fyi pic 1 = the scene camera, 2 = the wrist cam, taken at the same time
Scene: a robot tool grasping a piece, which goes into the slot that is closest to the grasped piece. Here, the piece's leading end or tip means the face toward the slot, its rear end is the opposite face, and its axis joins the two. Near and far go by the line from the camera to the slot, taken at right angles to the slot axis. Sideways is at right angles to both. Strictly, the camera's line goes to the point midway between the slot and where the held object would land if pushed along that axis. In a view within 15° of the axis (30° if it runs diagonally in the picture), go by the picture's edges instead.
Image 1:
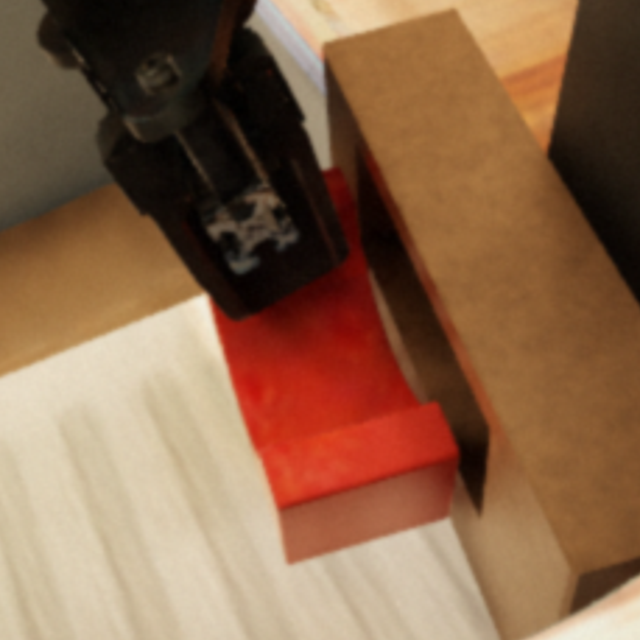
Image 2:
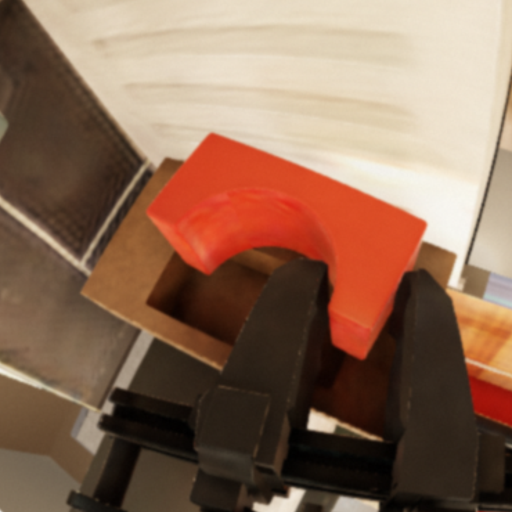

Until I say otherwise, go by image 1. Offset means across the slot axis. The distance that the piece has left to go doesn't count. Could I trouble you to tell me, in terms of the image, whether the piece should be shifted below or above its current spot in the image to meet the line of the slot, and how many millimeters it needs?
Above, 1.4 mm
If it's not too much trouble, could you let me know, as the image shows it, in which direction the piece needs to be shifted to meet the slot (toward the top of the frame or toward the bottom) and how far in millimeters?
Toward the top of the frame, 1.4 mm
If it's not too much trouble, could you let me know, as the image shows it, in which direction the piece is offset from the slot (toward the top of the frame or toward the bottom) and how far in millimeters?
Toward the bottom of the frame, 1.4 mm
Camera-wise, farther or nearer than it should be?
Farther
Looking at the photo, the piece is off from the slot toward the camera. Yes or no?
No
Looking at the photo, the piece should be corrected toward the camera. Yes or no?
Yes
